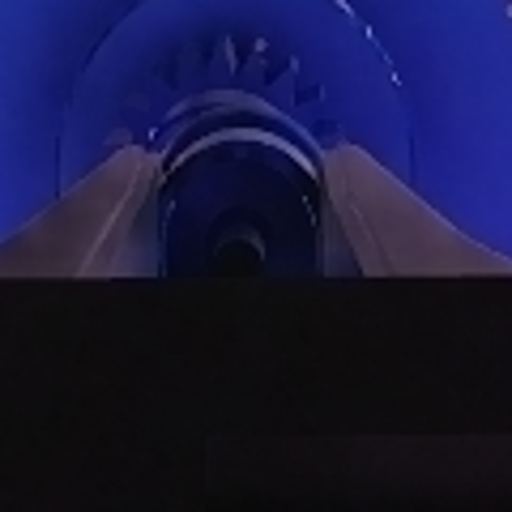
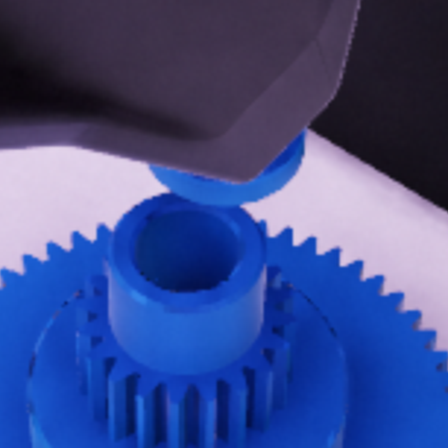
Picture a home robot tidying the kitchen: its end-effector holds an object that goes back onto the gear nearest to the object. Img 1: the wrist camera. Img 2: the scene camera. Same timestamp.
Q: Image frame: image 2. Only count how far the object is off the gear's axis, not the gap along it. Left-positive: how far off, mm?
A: -3.1 mm

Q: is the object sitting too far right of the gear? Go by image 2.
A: yes

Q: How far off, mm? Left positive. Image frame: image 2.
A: -3.1 mm

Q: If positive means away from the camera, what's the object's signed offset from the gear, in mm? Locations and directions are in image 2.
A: -1.2 mm
